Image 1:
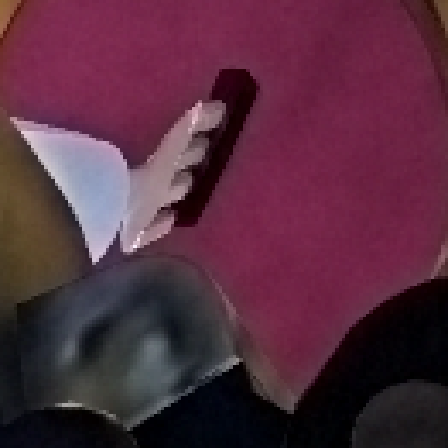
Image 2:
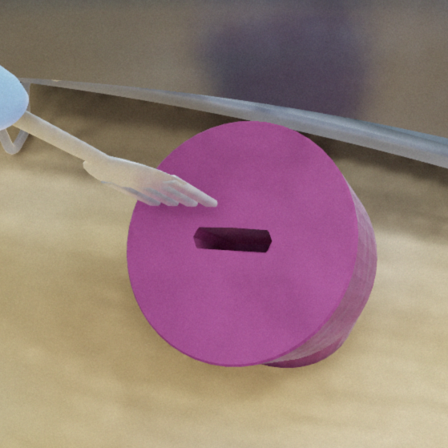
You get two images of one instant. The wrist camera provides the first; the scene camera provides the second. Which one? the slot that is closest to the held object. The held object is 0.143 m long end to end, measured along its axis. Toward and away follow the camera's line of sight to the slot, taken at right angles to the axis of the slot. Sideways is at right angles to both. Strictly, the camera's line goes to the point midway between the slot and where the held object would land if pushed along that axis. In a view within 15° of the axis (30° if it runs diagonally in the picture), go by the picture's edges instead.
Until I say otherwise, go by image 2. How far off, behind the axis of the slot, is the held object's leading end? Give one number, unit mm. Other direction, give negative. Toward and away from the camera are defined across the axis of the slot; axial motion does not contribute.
1.5

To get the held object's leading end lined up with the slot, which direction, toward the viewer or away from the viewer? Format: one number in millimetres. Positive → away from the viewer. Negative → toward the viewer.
-1.5

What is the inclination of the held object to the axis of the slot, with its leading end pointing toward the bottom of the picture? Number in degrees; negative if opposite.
1

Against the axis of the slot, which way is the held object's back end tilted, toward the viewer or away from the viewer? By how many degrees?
1° toward

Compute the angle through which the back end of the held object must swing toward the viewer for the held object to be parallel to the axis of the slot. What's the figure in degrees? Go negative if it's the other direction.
-1

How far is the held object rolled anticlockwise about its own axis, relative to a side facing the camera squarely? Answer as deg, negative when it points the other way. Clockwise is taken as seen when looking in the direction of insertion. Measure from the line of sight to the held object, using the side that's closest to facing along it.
23
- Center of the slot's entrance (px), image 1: (209, 146)
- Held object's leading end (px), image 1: (192, 166)
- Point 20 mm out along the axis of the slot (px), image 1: (181, 153)
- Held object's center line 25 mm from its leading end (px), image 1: (150, 182)
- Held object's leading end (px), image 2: (183, 203)
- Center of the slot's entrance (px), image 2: (231, 239)
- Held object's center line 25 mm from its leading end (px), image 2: (122, 172)
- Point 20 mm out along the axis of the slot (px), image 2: (198, 224)
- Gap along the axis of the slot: 28.0 mm
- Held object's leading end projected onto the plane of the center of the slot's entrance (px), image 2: (231, 227)
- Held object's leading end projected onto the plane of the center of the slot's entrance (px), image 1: (230, 155)

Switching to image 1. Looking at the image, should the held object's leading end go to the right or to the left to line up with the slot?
Left

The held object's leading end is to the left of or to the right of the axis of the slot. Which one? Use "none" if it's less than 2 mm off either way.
Right
